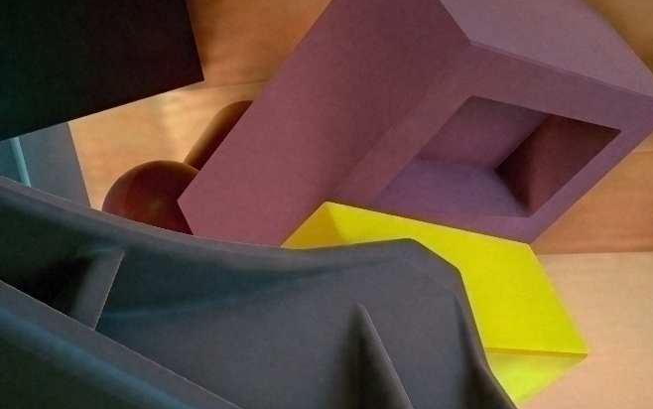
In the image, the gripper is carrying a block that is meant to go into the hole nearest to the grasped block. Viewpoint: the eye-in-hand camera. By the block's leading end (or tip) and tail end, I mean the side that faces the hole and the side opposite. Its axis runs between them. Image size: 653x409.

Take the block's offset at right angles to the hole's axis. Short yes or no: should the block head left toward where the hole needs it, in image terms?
No
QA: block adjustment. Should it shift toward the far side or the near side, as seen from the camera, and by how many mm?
Far side, 21 mm
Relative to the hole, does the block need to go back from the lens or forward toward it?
Back from the lens, 21 mm.
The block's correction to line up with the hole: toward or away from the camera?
Away
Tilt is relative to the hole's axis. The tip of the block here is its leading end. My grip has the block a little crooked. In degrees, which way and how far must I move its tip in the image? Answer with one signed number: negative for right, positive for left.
5°
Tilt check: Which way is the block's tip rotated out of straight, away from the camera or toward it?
The tip is rotated 5° away from the camera.
